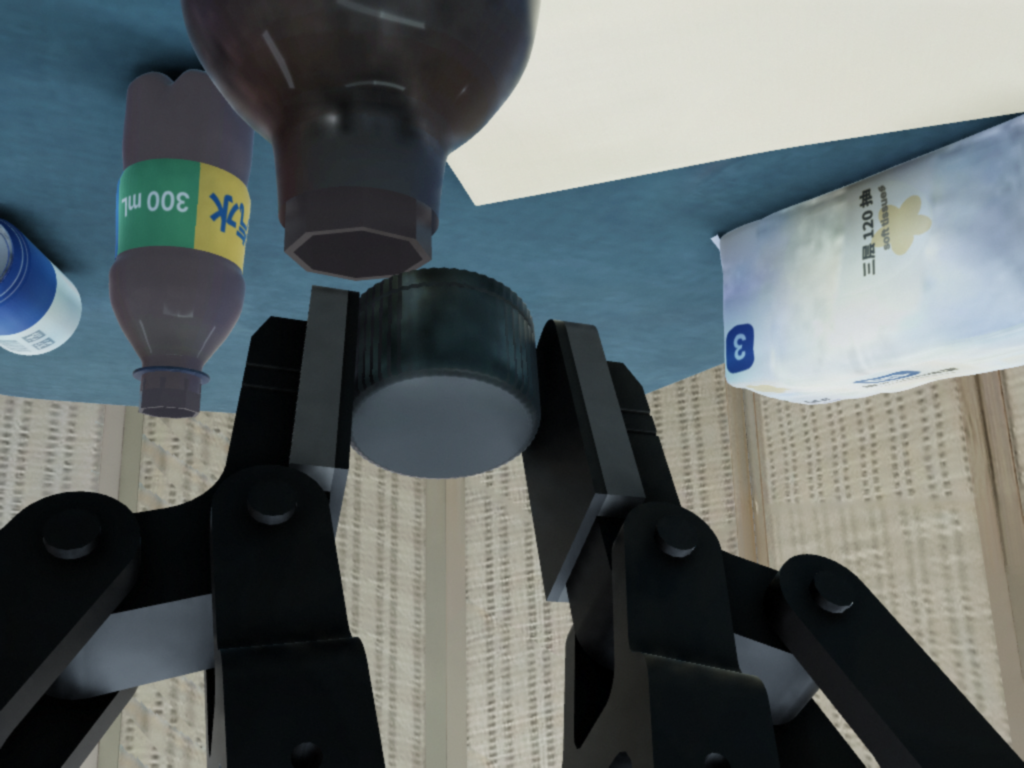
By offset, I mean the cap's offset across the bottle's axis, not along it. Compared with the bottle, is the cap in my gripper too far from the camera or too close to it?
It's too close to the camera.
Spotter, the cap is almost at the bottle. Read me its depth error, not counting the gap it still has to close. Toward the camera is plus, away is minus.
+7.6 mm
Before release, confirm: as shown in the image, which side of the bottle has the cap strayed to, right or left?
Right
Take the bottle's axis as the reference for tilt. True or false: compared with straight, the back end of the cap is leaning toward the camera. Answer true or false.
true
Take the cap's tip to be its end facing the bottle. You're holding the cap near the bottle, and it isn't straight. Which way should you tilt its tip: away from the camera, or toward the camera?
toward
